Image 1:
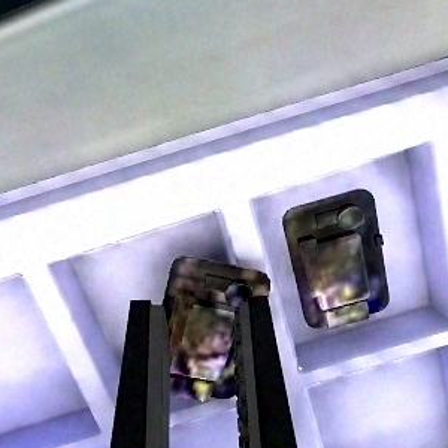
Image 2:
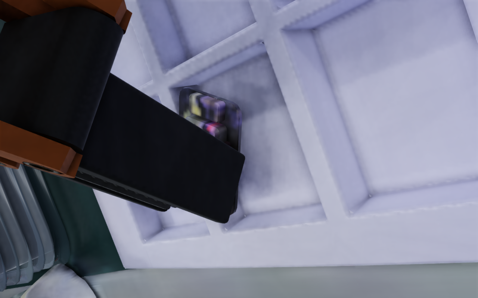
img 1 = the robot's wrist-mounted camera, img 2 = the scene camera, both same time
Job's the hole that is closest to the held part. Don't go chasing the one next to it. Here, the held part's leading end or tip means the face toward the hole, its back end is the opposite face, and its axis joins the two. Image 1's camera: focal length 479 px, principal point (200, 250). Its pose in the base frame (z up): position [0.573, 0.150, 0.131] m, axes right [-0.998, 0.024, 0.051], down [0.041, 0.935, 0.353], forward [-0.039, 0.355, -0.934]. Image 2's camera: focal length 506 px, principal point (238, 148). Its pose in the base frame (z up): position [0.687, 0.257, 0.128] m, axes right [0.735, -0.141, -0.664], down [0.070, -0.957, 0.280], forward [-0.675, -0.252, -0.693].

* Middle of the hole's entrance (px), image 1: (168, 327)
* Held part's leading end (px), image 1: (206, 330)
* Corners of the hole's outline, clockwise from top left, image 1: (45, 264), (221, 207), (276, 381), (123, 427)
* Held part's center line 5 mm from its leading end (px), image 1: (207, 339)
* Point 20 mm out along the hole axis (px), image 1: (167, 369)
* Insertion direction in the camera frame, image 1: [-0.05, -0.35, 0.93]
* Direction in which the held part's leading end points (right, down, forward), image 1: [-0.04, -0.34, 0.94]
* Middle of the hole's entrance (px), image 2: (239, 147)
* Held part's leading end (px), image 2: (209, 151)
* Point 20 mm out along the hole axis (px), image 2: (194, 166)
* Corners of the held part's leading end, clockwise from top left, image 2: (181, 84), (242, 104), (236, 217), (181, 189)
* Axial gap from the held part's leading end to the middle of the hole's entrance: 4.0 mm
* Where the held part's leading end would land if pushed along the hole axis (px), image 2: (217, 147)
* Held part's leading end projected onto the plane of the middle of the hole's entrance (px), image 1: (205, 322)
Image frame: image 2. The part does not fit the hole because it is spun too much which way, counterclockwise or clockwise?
clockwise
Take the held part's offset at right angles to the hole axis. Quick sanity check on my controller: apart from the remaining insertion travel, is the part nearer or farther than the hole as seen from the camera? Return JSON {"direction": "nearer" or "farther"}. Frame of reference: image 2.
{"direction": "farther"}
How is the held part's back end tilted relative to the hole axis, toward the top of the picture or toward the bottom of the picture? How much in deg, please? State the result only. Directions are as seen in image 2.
Down, 1 degree
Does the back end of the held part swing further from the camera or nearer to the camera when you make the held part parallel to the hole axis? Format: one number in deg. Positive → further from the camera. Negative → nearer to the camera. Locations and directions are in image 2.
1
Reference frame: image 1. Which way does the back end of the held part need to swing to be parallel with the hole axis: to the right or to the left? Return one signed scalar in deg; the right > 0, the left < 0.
1
